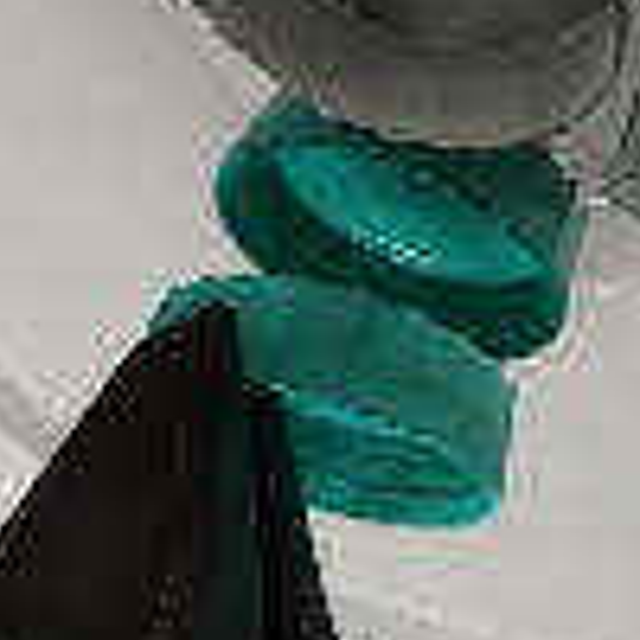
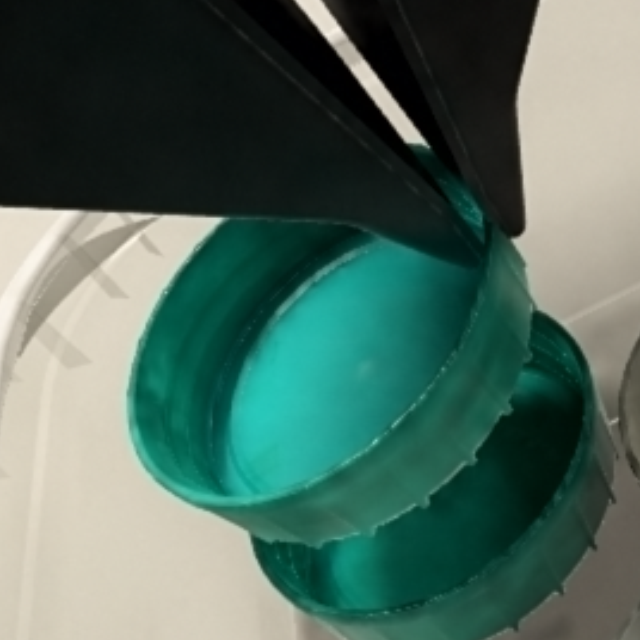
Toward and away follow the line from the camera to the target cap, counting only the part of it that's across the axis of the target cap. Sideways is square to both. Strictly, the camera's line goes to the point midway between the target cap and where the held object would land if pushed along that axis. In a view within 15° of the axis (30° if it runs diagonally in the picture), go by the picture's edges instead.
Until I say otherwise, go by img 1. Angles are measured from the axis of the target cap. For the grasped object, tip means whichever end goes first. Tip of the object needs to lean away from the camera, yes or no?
Yes
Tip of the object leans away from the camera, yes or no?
No
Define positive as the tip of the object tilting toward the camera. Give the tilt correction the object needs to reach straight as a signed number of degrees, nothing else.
-2
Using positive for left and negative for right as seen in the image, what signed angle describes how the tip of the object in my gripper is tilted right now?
9°
